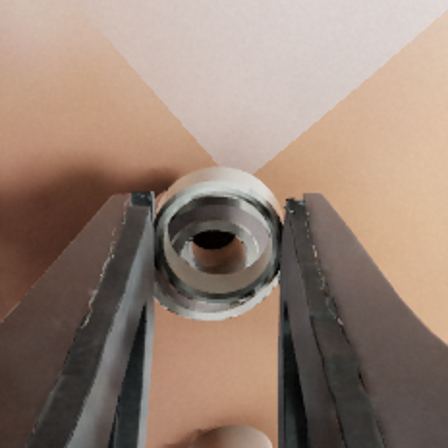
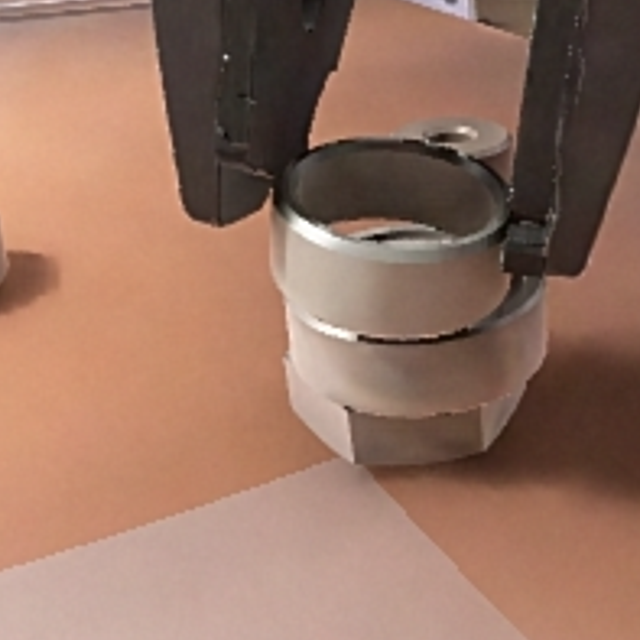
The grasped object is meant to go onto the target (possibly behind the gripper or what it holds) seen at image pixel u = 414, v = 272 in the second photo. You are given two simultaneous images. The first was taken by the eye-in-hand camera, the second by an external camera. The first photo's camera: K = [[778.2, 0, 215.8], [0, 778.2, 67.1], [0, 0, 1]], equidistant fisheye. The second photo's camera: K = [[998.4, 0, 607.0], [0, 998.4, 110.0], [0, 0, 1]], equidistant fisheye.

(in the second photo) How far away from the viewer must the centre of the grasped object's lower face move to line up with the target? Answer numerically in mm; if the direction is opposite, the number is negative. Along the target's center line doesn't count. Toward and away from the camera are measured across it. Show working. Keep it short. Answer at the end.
The second photo: leading end at (390, 271), target at (414, 272)
The first photo: leading end at (219, 226), target at (213, 261)
Let g be the gap along the axis, d the offset away from the second photo's camera, and s the offset to the right in the second photo
s ≈ -1.8 mm
In the second photo it looks 0.2 mm out along the axis: 0.9 g + 0.43 d + 0.01 s = 0.2
In the first photo it looks -4.4 mm out along the axis: 0.51 g + 0.86 d - 0.01 s = -4.4
Solving: g = 3.8 mm, d = -7.4 mm
So: 7.4

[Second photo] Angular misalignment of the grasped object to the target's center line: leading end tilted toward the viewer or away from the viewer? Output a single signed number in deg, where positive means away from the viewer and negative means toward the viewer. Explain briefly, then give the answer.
If it were straight, the grasped object would be seen about 64° from end-on
It's seen about 57° from end-on
Its tail end leans 64 - 57 = 7° toward the viewer, so its leading end points away from the viewer
So: 7

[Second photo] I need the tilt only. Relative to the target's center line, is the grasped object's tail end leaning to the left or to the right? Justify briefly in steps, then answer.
Leading end at (390, 271)
10 mm back along its center line: (400, 149)
If it were straight, that would be at (379, 141)
The difference has a component of 20.5 px to the right
At about 14.39 px/mm, that's 20.5 / 14.39 = 1.4 mm
Its tail end leans asin(1.4 / 10) = 8° that way, so its leading end points to the left
So: Right
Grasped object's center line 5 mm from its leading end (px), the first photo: (218, 240)
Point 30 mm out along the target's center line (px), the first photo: (250, 391)
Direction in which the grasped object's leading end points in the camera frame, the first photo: [0.03, -0.17, 0.98]
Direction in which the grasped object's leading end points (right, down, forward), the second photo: [-0.17, 0.91, 0.38]
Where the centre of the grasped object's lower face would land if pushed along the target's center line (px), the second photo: (394, 317)
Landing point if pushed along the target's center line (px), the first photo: (215, 214)

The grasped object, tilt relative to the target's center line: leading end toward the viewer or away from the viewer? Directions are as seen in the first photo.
Away

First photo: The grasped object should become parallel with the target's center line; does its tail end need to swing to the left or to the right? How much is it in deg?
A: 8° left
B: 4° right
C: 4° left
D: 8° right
D

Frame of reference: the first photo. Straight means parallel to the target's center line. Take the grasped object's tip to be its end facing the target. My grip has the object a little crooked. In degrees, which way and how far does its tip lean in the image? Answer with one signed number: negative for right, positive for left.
-8°
